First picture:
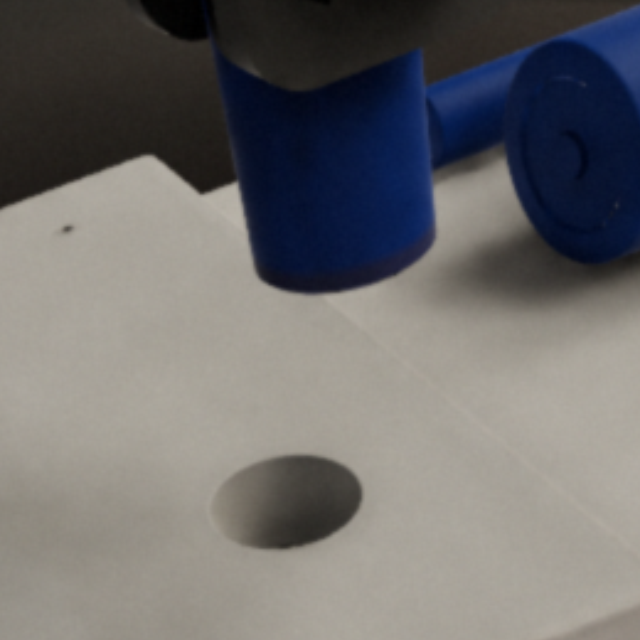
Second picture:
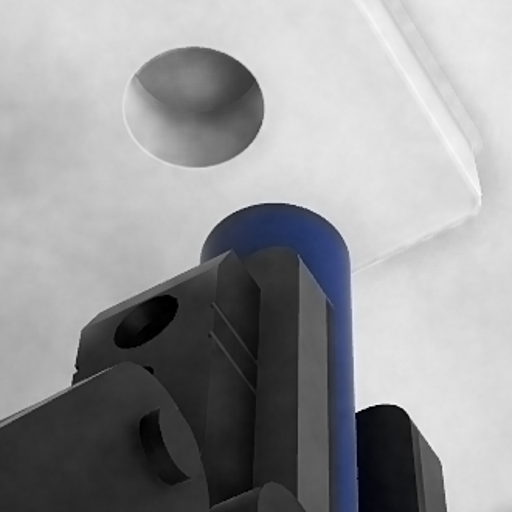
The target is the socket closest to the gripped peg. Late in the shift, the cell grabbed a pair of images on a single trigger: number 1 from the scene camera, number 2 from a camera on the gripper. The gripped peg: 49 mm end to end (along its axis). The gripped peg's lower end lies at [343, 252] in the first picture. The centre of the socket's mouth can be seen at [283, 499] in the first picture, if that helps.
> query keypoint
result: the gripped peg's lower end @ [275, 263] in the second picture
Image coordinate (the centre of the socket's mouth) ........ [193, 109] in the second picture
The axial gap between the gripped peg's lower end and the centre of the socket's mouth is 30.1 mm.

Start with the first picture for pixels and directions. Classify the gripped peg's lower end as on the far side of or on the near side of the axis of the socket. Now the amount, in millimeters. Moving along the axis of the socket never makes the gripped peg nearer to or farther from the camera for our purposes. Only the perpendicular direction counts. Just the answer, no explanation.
near side, 3.1 mm

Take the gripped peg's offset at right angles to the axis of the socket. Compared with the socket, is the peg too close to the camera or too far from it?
Too close

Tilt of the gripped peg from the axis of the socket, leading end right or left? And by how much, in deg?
right, 2°

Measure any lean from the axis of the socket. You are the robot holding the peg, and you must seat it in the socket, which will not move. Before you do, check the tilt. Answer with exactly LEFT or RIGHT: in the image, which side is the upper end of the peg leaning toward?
LEFT

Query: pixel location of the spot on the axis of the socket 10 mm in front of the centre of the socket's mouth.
[271, 427]

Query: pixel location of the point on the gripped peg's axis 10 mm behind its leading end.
[328, 147]

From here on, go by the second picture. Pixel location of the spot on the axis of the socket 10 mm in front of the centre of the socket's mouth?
[191, 152]

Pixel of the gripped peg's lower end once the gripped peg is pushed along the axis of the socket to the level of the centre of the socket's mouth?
[272, 120]

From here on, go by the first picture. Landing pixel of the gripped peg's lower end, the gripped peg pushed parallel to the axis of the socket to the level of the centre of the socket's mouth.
[370, 504]
